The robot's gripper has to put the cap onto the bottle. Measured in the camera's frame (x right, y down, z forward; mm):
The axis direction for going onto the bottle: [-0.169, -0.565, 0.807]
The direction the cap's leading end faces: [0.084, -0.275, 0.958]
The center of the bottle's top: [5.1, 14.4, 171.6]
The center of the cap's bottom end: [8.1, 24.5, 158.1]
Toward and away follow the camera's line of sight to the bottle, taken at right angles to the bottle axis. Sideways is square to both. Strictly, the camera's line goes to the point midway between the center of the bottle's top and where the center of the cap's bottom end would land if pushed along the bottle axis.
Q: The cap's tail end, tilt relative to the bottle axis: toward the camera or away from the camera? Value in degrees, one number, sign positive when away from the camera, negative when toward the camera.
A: -22
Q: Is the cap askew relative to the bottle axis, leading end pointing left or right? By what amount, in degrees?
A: Right, 9 degrees
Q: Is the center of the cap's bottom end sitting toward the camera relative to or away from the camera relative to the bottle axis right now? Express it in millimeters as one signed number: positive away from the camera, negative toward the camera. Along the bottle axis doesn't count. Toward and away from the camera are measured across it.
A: 0.5
